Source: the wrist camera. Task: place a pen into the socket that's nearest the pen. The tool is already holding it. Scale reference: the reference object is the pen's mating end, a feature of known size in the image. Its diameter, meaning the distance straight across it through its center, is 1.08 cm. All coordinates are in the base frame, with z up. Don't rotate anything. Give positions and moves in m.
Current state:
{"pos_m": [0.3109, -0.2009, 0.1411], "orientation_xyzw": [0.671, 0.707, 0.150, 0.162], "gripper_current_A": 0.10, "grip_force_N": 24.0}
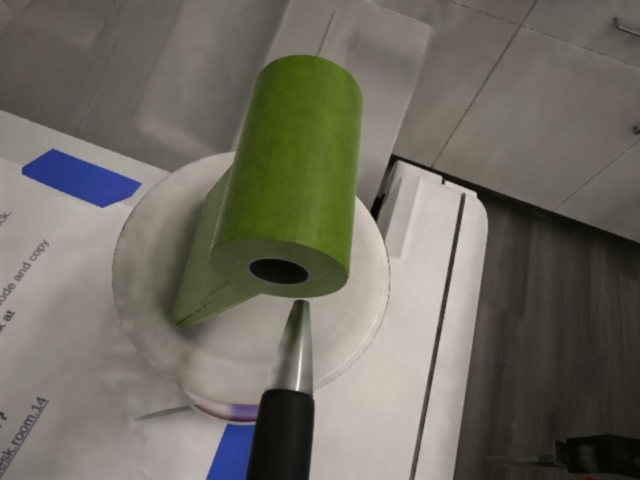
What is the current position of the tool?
[0.3109, -0.2009, 0.1411]
